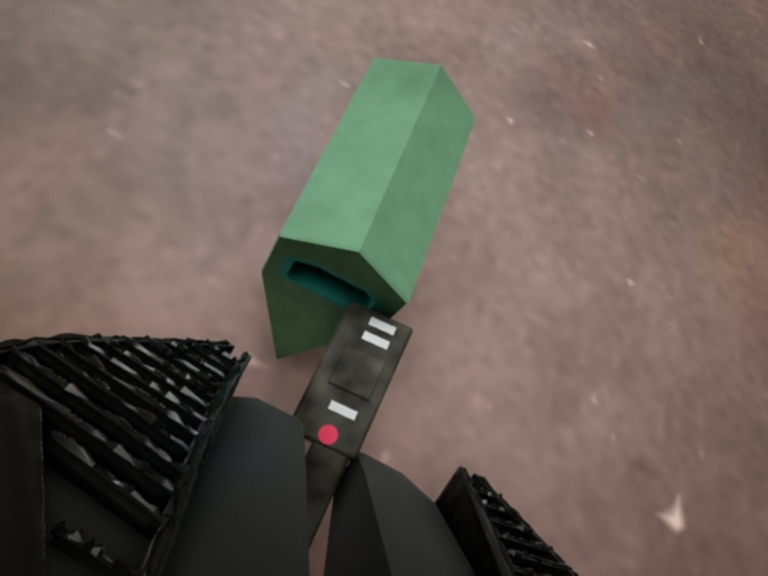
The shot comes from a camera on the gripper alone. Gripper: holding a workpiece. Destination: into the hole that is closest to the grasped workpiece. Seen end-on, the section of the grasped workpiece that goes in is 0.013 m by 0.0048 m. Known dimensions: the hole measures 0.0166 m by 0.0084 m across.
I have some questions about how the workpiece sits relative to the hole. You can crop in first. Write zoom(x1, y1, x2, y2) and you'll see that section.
zoom(150, 196, 530, 576)
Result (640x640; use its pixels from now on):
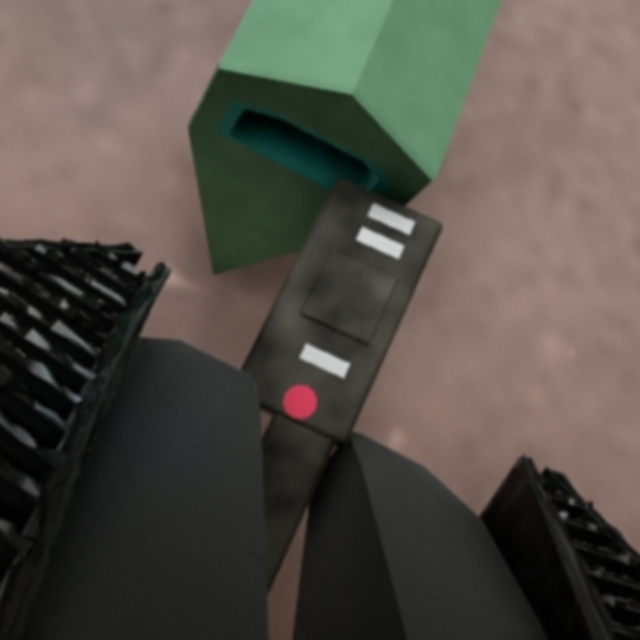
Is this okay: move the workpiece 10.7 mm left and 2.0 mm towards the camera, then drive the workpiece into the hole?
Not yet. Tilt the workpiece's back end 3° right and 9° towards the camera, pivoting on its leading end. Twist it 14° clockwise, as seen from its back end. Then make that move, and slide it straight in.
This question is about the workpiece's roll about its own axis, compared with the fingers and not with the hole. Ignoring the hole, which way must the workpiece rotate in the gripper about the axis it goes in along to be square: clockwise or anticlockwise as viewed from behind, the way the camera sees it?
clockwise
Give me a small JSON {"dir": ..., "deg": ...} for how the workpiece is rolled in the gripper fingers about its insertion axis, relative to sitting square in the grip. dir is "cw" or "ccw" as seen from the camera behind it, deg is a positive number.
{"dir": "ccw", "deg": 15}
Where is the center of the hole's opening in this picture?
(305, 153)
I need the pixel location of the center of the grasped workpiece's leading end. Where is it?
(389, 204)
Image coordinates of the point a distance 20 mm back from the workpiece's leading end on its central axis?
(312, 367)
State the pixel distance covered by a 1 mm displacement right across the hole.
9.1
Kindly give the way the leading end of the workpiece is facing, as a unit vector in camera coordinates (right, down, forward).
[0.40, -0.83, 0.38]
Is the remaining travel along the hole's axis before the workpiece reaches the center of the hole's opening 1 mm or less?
yes
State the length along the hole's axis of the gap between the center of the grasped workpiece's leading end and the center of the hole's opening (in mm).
0.7
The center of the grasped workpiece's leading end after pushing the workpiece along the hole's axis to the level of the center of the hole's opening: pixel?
(391, 199)
